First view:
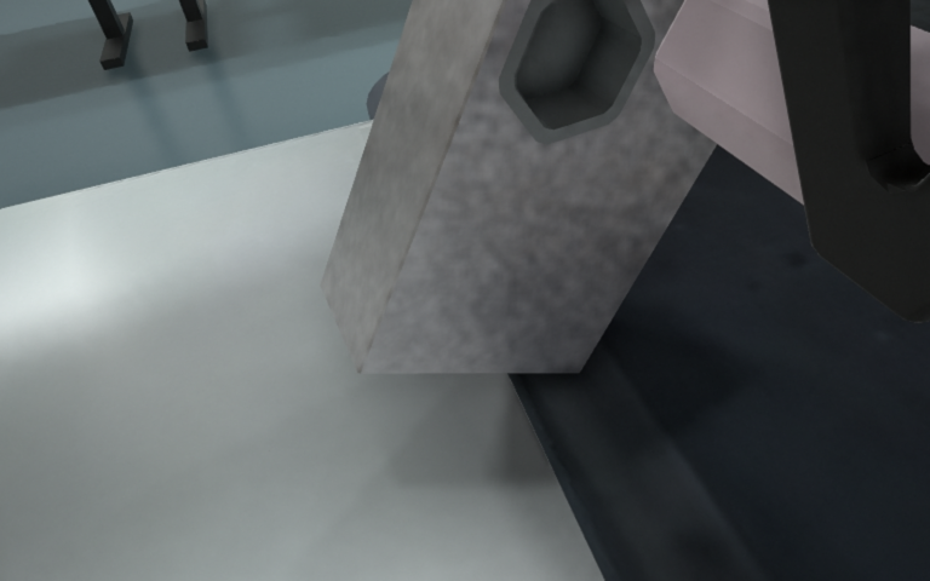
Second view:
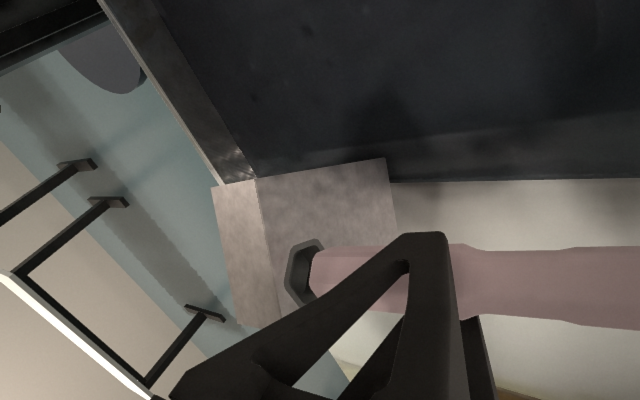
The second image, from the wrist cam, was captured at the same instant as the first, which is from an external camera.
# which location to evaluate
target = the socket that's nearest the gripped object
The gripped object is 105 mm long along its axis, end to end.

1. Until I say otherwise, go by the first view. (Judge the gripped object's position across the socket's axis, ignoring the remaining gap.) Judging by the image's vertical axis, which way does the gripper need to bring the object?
Down

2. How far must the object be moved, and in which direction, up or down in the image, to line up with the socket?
12 mm down

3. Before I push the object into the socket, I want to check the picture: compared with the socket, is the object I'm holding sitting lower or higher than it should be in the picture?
higher

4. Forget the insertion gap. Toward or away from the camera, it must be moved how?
Toward the camera

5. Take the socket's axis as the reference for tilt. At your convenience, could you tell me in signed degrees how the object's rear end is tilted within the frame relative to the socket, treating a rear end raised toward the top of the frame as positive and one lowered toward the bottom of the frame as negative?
-1.9°

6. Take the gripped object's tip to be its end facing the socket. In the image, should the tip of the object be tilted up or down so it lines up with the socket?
down

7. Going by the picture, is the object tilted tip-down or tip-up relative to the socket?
tip-up
